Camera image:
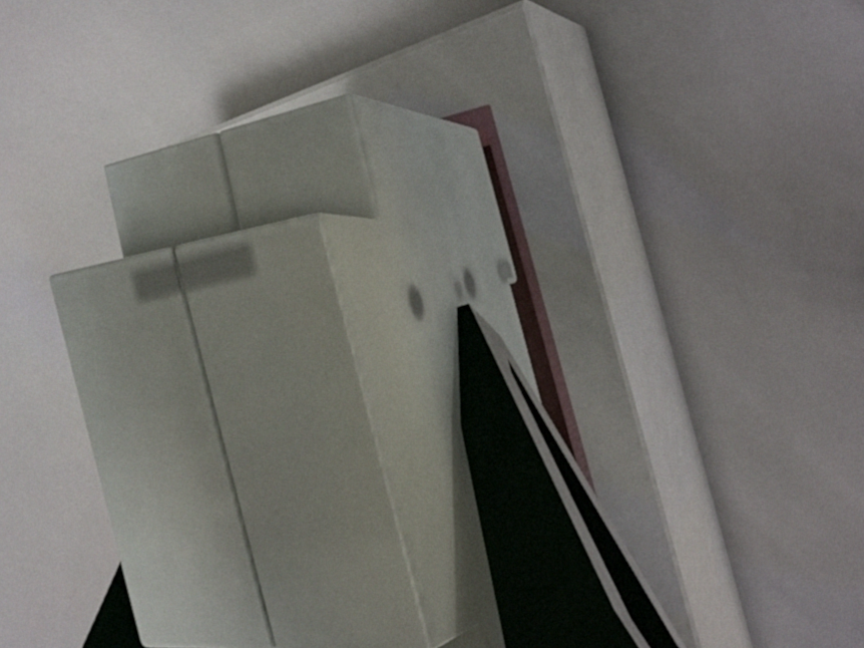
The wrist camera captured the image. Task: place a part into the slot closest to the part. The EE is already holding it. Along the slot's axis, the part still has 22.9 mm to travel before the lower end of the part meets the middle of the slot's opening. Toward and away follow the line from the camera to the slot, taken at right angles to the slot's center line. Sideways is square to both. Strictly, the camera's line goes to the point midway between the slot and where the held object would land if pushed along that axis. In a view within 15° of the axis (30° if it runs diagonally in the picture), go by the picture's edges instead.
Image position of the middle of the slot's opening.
(441, 374)
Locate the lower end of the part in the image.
(431, 382)
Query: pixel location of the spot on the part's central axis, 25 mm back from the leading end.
(354, 428)
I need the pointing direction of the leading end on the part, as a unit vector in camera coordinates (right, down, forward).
[0.44, -0.13, 0.89]
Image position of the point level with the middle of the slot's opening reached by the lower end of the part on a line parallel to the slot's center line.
(485, 352)
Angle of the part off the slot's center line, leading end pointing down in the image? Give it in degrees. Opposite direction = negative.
-1
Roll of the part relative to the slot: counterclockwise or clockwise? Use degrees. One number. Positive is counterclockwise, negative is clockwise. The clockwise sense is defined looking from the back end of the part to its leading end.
0
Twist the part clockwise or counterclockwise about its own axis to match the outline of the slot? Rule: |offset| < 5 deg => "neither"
neither
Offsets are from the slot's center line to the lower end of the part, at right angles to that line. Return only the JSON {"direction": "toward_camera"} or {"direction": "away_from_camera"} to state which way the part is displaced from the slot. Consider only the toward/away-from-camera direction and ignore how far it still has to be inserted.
{"direction": "toward_camera"}
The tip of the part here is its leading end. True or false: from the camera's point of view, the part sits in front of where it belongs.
True
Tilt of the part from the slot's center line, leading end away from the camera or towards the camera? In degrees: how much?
1 deg away
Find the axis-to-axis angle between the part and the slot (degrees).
2
